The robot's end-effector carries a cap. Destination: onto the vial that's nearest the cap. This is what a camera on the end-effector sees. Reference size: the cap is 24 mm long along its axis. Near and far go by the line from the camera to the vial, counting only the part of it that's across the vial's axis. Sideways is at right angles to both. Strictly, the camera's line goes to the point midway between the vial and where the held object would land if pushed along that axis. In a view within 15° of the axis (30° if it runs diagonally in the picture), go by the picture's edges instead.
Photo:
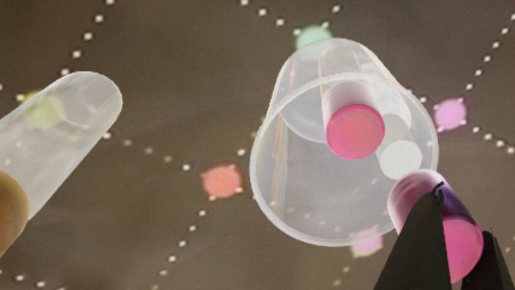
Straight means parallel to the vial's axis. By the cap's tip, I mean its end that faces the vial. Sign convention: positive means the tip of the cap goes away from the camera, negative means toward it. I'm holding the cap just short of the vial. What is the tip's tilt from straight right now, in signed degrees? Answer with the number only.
2

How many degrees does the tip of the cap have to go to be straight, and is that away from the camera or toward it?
2°, toward the camera

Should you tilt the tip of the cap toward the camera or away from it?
toward

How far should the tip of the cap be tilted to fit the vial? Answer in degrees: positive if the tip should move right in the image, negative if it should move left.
+4°

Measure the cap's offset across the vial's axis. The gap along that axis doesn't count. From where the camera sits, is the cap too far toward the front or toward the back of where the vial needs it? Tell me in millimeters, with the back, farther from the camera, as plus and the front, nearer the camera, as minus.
+2.1 mm

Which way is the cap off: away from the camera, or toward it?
away

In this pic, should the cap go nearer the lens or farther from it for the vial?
Nearer
